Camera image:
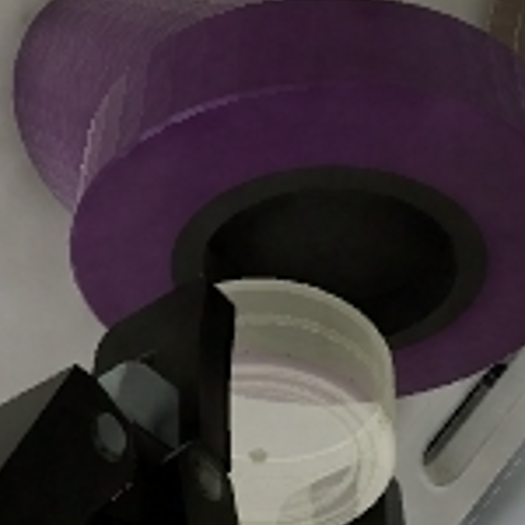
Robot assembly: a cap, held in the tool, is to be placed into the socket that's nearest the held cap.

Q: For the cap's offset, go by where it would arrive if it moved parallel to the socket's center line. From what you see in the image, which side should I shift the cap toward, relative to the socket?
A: The right
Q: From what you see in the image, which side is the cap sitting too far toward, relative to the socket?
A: The left
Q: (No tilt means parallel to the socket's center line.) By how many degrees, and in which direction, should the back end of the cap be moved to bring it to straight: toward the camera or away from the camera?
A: 12°, away from the camera
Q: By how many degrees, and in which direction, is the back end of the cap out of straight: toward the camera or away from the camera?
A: 12°, toward the camera
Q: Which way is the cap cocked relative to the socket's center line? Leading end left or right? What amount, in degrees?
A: 2 deg right
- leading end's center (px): (265, 376)
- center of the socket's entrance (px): (329, 273)
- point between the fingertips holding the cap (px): (260, 397)
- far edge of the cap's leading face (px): (266, 461)
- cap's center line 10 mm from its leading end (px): (261, 420)
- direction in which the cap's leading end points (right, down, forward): [0.03, -0.59, 0.81]
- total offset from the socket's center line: 11.5 mm
